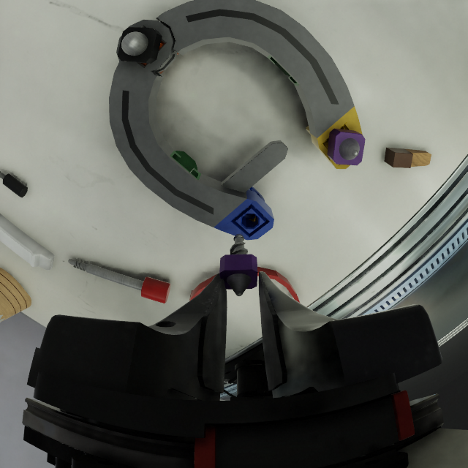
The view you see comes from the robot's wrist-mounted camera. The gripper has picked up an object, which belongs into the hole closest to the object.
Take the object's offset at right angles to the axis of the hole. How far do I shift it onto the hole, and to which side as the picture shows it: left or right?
8 mm to the right

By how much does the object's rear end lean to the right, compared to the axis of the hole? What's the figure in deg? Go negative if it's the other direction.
-1.1

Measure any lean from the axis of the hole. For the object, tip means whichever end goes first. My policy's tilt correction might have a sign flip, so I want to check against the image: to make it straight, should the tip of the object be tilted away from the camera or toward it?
The tip should be tilted away from the camera.

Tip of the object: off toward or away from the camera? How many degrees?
Toward, 12.2°
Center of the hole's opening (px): x=250, y=221
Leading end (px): x=238, y=236
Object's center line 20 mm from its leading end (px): x=238, y=260
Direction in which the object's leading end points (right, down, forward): [0.01, -0.73, 0.68]
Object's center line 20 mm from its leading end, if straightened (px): x=239, y=255
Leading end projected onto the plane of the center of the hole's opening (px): x=238, y=221
